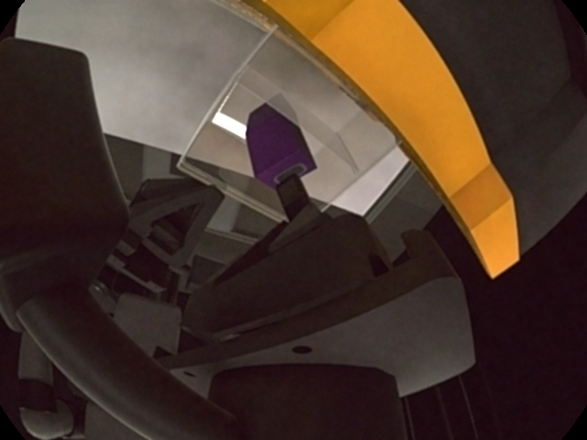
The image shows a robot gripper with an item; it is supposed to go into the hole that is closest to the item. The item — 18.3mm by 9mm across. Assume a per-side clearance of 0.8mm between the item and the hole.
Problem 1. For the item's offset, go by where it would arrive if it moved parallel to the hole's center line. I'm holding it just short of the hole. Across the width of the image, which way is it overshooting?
To the left.
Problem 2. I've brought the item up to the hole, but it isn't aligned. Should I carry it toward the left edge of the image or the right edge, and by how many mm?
The right edge, 3.8 mm
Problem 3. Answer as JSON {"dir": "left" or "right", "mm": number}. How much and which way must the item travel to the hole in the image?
{"dir": "right", "mm": 3.8}
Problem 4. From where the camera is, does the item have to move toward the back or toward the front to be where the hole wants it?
back
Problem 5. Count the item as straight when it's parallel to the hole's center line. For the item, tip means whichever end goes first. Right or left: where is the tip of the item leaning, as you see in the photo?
left
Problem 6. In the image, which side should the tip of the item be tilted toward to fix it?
Right
